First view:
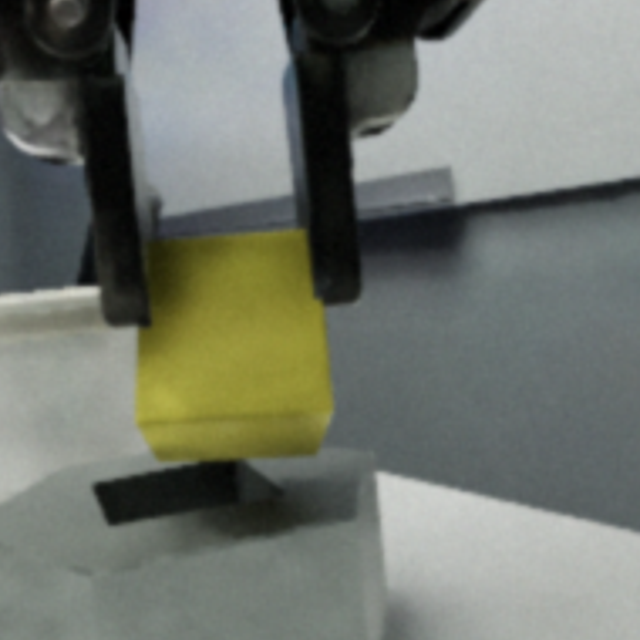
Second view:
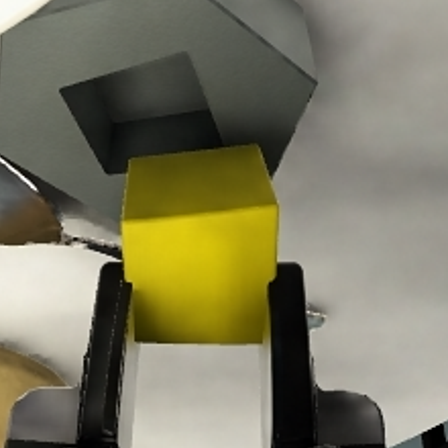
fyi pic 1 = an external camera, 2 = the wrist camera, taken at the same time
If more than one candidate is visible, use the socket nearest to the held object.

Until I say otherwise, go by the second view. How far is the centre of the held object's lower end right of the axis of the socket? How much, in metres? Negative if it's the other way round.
+0.0117

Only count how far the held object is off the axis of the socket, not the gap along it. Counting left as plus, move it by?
11.7 mm

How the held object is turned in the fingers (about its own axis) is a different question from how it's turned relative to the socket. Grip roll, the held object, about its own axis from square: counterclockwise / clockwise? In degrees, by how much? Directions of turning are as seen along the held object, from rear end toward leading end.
counterclockwise, 1°

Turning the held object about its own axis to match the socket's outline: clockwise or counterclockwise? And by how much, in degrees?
counterclockwise, 16°

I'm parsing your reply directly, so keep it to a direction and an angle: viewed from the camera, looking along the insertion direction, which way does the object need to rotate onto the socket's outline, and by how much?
counterclockwise 16°

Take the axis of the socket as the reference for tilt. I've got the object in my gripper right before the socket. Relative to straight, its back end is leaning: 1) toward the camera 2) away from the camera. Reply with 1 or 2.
1

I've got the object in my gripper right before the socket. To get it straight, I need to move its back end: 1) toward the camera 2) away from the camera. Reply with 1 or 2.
2

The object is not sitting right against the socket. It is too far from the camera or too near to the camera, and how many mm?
Too far from the camera, by 16.5 mm.
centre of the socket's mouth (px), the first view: [181, 487]
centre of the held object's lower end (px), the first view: [236, 442]
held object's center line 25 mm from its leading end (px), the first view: [231, 292]
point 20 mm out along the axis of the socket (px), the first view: [171, 373]
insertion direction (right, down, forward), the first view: [0.10, 1.00, -0.02]
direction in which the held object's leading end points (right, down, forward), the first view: [0.06, 0.90, -0.43]
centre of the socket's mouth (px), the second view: [144, 122]
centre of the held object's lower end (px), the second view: [195, 211]
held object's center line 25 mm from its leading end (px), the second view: [200, 273]
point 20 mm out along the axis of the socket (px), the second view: [138, 195]
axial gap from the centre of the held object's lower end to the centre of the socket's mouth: 0.0105 m
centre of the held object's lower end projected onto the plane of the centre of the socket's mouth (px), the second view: [195, 175]
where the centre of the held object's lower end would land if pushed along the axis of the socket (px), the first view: [243, 510]
